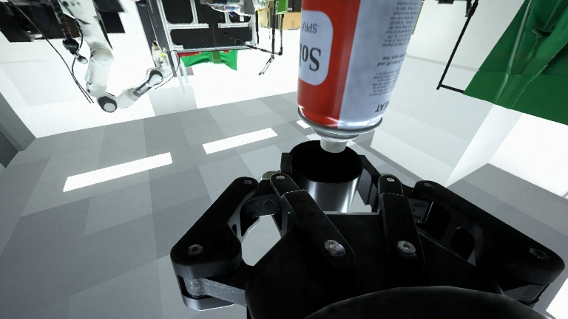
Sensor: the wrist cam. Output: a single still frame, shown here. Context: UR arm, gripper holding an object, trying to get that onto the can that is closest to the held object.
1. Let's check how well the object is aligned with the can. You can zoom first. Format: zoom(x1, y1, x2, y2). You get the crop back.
zoom(240, 130, 370, 260)
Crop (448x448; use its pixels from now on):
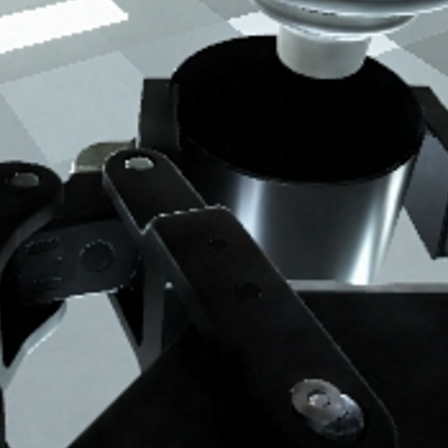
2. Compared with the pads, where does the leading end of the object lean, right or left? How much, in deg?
0°
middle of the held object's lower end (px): (293, 99)
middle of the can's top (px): (319, 57)
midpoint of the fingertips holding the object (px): (276, 112)
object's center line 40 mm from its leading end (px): (271, 235)
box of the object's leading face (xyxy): [165, 33, 426, 185]
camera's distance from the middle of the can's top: 15.1 cm
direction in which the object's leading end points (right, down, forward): [0.02, -0.81, -0.59]
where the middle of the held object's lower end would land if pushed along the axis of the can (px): (300, 55)
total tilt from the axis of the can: 0°
